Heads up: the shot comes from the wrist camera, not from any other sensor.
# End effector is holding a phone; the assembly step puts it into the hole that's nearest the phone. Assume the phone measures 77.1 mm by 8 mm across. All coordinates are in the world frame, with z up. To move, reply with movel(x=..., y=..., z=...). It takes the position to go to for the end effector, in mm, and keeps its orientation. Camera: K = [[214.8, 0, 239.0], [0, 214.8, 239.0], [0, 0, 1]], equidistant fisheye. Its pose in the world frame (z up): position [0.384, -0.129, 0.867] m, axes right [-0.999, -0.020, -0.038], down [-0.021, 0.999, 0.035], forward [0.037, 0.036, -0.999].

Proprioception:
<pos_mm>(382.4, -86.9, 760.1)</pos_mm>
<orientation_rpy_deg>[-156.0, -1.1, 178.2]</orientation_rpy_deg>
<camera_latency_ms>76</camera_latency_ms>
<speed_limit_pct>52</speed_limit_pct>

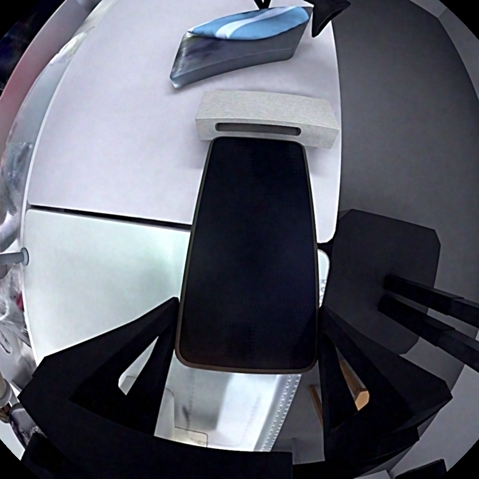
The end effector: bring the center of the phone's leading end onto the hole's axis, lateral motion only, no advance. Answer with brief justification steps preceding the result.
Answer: Now at (382.4, -86.9, 760.1)
Move by (-0.7, 2.9, -6.8)
x: 382.4 - 0.7 = 381.7
y: -86.9 + 2.9 = -84.0
z: 760.1 - 6.8 = 753.3
Answer: movel(x=381.7, y=-84.0, z=753.3)
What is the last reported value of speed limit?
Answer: 52%
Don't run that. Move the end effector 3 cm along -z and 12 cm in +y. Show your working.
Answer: Now at (382.4, -86.9, 760.1)
Move by (0.0, 120.0, -30.0)
x: 382.4 + 0.0 = 382.4
y: -86.9 + 120.0 = 33.1
z: 760.1 - 30.0 = 730.1
Answer: movel(x=382.4, y=33.1, z=730.1)
